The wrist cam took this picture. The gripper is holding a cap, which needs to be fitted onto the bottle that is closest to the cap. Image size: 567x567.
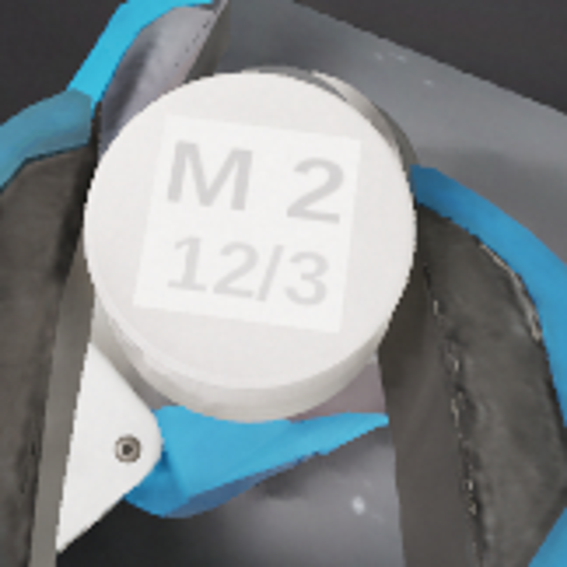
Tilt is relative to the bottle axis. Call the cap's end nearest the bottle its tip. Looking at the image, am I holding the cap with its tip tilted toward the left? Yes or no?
Yes

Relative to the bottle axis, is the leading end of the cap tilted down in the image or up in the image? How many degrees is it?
down, 13°

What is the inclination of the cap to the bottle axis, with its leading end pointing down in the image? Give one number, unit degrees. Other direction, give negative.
13

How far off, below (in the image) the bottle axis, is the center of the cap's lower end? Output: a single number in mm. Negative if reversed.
20.7

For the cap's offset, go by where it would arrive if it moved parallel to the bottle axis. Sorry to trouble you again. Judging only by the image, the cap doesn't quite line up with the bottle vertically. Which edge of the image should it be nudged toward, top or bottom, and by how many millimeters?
Top, 20.7 mm

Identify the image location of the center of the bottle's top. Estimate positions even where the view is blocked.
[269, 162]

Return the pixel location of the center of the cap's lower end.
[249, 275]

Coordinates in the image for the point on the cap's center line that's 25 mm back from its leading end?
[250, 225]

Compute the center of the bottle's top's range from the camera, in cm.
18.2 cm

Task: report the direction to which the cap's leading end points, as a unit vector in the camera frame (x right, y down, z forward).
[-0.02, 0.31, 0.95]

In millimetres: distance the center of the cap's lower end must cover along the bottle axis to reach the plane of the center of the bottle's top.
Can't tell exactly from nearly end-on: probably 21 to 40 mm. A side view would settle it.

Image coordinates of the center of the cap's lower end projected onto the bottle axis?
[232, 133]
